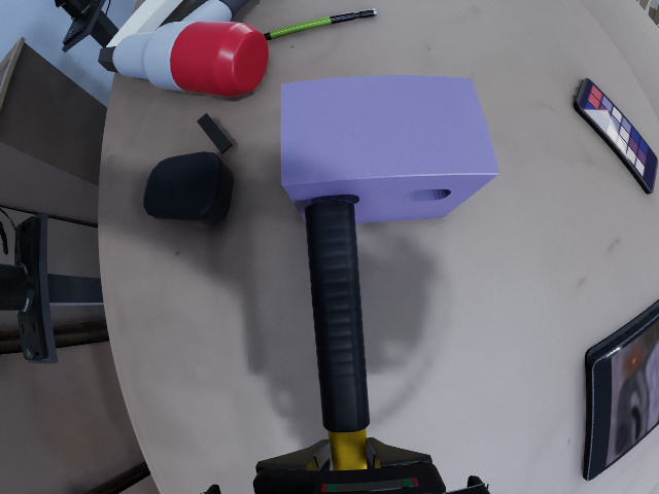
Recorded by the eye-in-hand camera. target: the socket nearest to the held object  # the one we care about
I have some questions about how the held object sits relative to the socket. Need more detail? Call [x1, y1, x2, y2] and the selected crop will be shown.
[200, 150, 450, 400]
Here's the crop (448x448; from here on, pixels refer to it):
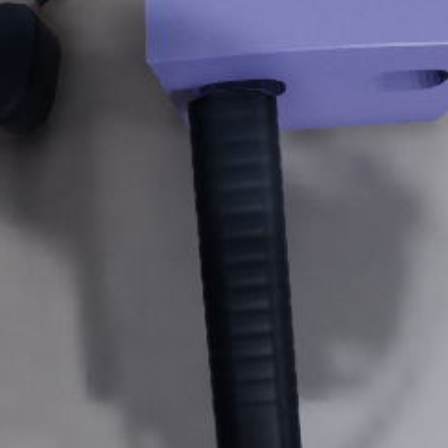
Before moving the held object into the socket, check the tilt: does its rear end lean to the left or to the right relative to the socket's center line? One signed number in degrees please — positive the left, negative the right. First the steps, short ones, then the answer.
Leading end at [231, 97]
50 mm back along its center line: [244, 251]
If it were straight, that would be at [241, 252]
The difference has a component of 2.5 px to the right
At about 3.18 px/mm, that's 2.5 / 3.18 = 0.8 mm
Its rear end leans asin(0.8 / 50) = 1° that way, so its leading end points to the left
So: -1
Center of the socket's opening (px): [241, 91]
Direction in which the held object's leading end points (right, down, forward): [-0.08, -0.99, 0.11]
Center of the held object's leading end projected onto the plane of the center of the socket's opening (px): [231, 89]
